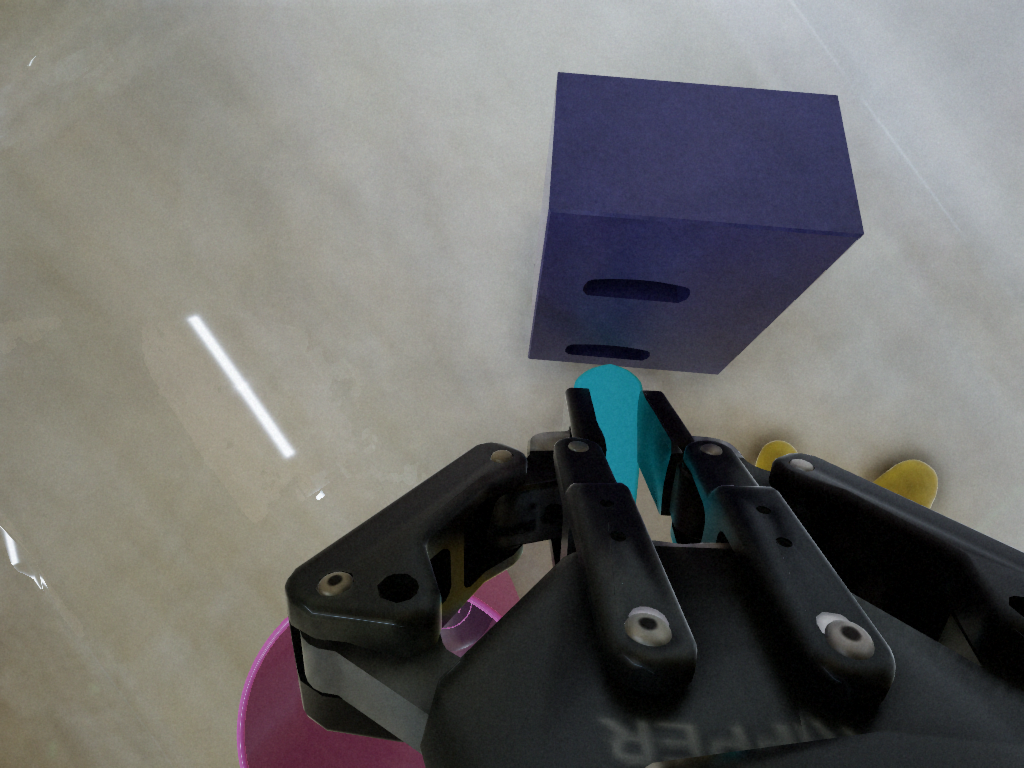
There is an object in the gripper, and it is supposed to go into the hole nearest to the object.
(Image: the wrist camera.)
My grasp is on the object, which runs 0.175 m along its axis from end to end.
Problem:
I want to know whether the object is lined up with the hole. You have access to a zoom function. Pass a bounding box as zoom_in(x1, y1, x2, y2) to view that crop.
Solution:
zoom_in(540, 330, 700, 490)
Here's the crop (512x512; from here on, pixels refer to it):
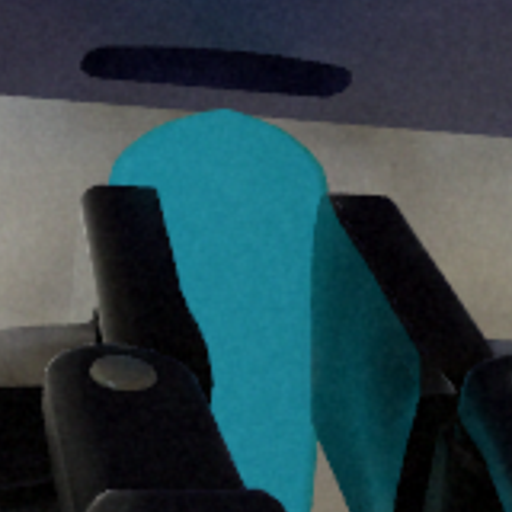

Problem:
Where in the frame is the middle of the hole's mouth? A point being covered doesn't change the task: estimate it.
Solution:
(217, 69)

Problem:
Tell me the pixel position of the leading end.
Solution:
(219, 112)

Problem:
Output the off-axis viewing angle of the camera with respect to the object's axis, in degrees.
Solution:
79.1°

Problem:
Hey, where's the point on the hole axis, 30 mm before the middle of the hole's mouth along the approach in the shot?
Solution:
(212, 360)

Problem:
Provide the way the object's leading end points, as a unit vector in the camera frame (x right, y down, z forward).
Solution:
[0.04, -0.99, 0.15]

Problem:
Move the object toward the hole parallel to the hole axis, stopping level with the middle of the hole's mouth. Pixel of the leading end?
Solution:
(220, 85)

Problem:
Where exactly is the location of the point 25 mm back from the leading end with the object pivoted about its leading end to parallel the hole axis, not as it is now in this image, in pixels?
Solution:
(216, 351)

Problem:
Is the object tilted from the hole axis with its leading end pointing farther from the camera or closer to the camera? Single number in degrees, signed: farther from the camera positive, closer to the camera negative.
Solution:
-12.7

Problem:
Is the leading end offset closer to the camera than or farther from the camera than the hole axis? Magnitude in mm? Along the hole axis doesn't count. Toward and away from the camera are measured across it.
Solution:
farther, 3.8 mm

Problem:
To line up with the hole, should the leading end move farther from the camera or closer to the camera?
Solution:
closer
